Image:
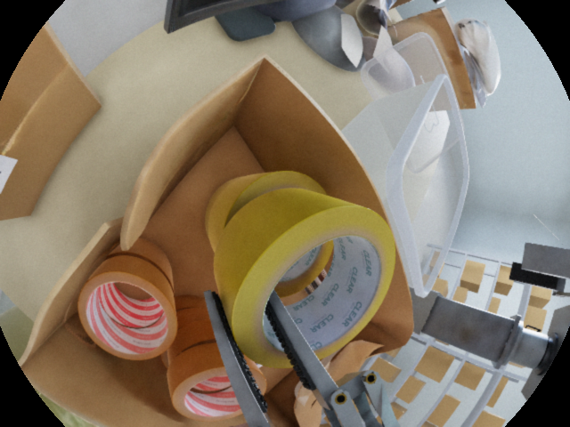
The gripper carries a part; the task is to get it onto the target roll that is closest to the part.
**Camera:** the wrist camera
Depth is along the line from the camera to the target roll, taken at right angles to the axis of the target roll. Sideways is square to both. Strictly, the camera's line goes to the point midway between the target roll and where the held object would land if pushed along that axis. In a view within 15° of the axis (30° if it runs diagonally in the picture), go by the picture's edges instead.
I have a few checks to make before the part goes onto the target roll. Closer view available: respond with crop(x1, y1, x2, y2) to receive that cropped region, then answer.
crop(140, 80, 410, 350)
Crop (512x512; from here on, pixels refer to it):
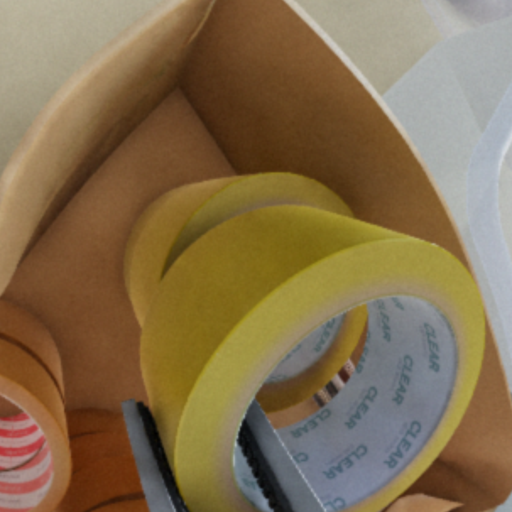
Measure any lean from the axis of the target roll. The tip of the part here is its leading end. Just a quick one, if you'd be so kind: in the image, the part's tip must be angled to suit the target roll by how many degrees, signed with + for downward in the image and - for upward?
+9°
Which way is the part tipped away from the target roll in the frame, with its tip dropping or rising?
rising
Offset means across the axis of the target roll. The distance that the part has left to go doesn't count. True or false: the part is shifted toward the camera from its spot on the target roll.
True
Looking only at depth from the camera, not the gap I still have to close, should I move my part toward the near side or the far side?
Toward the far side.
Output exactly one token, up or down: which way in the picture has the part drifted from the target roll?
down
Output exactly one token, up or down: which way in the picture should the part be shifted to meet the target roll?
up
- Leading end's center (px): (279, 343)
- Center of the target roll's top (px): (281, 300)
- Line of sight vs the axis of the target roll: 35°
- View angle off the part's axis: 37°
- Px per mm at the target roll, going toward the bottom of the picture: 2.1
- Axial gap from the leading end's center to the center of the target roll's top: 19 mm
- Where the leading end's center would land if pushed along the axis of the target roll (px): (258, 330)
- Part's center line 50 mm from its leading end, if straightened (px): (359, 387)
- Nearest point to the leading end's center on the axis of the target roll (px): (304, 309)
